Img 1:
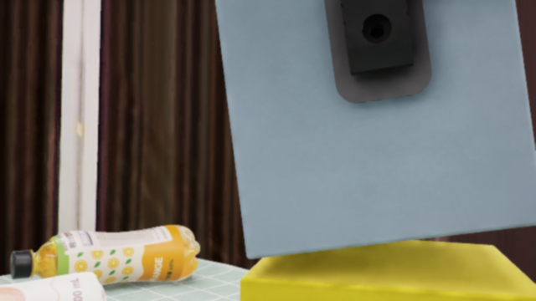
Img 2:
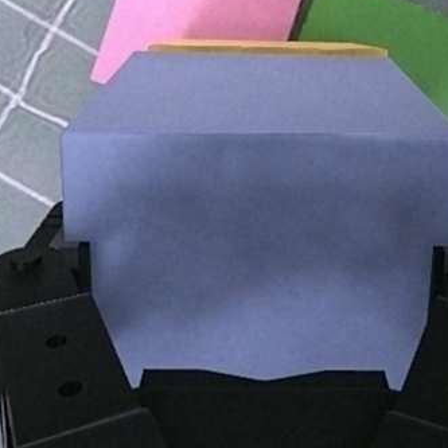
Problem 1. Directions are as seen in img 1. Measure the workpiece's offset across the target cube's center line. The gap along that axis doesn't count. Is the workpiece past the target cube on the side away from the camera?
Yes
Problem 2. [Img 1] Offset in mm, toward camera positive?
-1.7 mm
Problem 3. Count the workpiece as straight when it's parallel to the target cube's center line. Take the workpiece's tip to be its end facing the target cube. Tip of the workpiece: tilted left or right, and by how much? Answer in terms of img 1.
Right by 10°
